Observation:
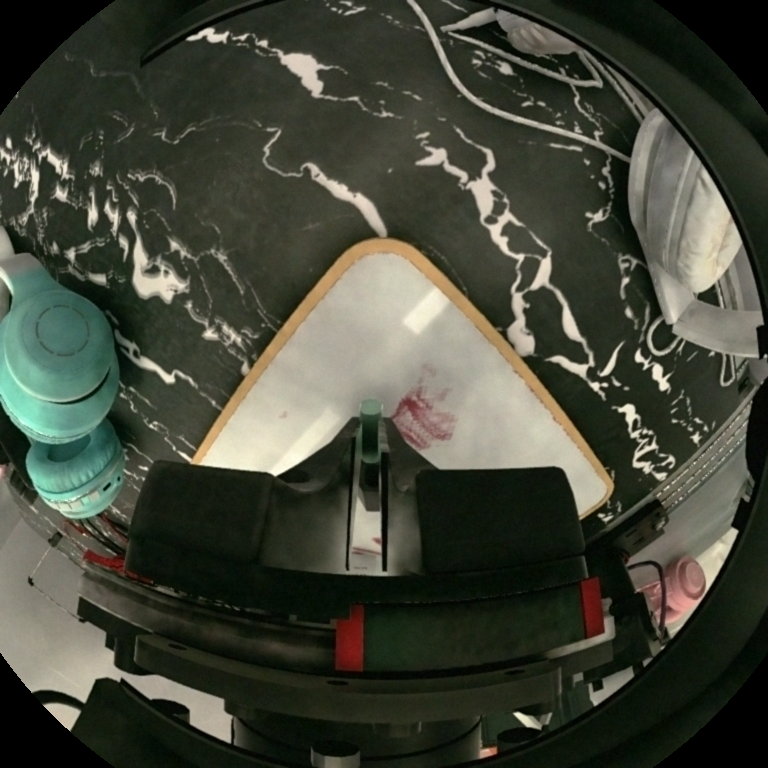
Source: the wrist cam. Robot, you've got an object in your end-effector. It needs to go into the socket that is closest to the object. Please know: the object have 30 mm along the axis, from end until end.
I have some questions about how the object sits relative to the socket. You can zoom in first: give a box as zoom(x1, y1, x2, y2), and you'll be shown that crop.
zoom(310, 380, 430, 500)
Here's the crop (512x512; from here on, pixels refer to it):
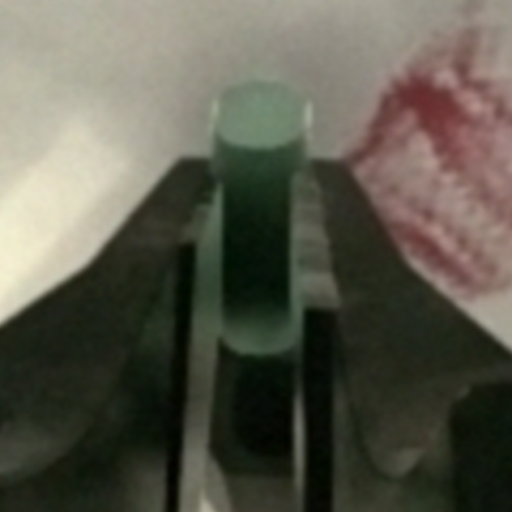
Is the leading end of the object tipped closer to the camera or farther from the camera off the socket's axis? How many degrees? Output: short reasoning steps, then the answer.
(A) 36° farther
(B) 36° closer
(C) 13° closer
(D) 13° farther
Leading end at (260,319)
30 mm back along its center line: (260,109)
If it were straight, that would be at (240,155)
The difference has a component of 48.4 px farther from the camera
At about 7.49 px/mm, that's 48.4 / 7.49 = 6.5 mm
Its tail end leans asin(6.5 / 30) = 13° that way, so its leading end points closer to the camera
Answer: C
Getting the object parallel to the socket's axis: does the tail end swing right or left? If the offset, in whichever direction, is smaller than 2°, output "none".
left
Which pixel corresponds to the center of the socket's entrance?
(274,406)
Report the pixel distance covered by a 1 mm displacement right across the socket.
7.8
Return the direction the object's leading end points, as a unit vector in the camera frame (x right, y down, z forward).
[-0.02, 0.85, 0.52]
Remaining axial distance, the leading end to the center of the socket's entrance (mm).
20.9 mm
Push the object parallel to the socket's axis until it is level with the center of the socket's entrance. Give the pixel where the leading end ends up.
(271,406)
